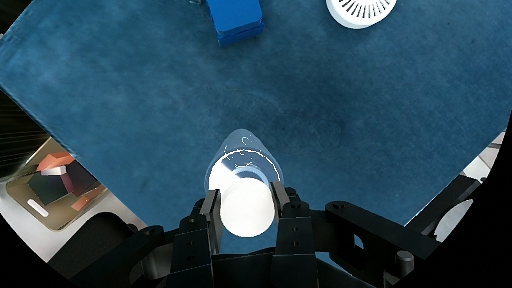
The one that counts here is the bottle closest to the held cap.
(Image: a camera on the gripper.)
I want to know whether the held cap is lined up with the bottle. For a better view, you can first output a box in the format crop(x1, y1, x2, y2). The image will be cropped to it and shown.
crop(190, 150, 300, 260)
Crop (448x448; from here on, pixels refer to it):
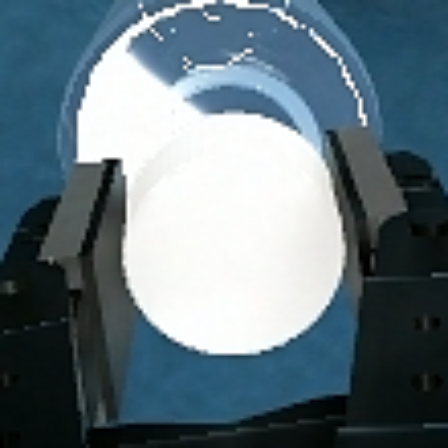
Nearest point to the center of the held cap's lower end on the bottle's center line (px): (230, 191)
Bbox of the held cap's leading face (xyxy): [126, 112, 336, 307]
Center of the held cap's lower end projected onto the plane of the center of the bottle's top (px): (230, 180)

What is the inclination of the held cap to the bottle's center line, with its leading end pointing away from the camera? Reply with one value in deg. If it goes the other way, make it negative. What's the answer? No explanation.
-7

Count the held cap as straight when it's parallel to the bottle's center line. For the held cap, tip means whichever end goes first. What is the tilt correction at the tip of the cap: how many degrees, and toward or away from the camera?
7° away from the camera
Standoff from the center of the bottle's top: 16 mm

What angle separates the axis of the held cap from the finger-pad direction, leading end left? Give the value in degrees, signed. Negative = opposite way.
1
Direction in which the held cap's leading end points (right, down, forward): [-0.06, -0.23, 0.97]
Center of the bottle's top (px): (229, 161)

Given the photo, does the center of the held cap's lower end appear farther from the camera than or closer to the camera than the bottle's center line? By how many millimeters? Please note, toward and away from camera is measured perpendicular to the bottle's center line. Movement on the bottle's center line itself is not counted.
Farther, 3 mm
